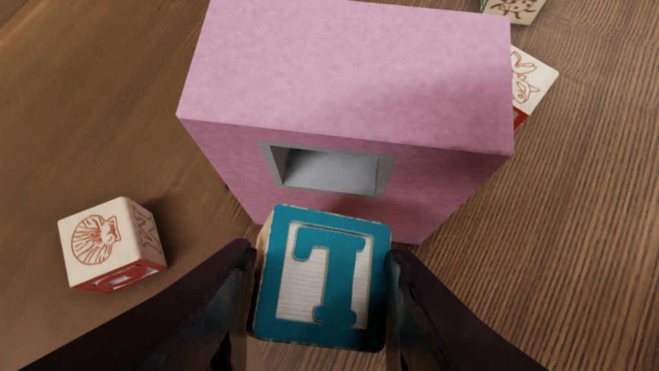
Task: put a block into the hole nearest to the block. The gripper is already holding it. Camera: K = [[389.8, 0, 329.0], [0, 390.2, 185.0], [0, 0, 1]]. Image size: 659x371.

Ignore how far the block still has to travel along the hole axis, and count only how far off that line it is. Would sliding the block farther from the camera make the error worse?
No
